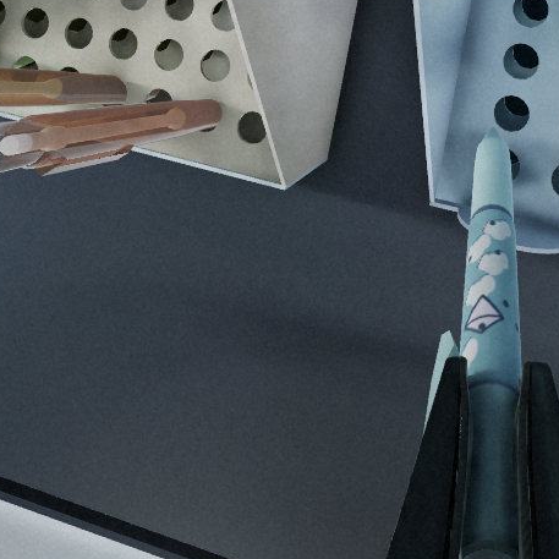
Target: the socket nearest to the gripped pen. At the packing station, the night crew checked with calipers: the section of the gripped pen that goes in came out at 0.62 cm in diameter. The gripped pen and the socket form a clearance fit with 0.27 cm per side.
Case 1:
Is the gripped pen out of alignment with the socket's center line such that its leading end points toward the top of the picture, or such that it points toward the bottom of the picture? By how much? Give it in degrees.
Up, 12°

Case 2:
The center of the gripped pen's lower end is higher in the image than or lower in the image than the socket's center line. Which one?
Lower

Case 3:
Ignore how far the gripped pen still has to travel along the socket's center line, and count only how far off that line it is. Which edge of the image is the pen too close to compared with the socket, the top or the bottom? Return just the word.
bottom

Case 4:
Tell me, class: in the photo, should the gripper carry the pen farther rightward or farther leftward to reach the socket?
It should carry it farther rightward.

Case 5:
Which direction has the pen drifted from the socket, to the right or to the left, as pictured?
It has drifted to the left.

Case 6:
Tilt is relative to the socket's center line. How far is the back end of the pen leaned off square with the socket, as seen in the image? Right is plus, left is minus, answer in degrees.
10°
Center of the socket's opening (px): x=511, y=113
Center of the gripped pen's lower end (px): x=493, y=130
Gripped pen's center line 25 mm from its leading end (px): x=492, y=171
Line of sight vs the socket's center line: 15°
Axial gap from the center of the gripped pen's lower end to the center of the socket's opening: 10.9 mm
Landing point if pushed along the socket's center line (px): x=499, y=122
